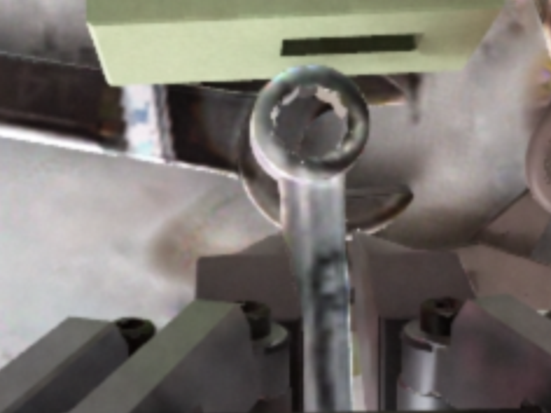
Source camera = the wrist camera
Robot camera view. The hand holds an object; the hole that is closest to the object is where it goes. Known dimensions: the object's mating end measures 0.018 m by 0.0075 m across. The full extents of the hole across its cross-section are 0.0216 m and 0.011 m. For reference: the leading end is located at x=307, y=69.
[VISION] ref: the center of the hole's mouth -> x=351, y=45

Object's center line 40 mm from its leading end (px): x=322, y=330
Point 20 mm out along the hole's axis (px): x=359, y=173
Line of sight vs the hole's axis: 76°
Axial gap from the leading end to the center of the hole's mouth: 3 mm
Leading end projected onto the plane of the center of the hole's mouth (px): x=306, y=50
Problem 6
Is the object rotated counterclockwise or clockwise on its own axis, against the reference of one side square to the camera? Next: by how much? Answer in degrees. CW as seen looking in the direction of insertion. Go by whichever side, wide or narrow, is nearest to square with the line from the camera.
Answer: Clockwise, 6°
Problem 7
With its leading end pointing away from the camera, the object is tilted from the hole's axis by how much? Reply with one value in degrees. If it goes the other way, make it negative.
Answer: 0
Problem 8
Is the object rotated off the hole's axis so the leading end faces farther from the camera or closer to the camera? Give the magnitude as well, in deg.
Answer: 0°
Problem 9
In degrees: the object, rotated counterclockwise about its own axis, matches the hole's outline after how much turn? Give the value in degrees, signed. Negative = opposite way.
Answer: 3
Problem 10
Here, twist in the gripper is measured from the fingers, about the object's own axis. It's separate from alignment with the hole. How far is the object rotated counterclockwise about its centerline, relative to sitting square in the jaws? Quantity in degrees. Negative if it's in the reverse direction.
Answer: -3
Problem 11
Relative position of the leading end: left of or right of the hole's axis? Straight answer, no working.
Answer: Left
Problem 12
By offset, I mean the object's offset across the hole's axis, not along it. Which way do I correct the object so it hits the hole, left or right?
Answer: right
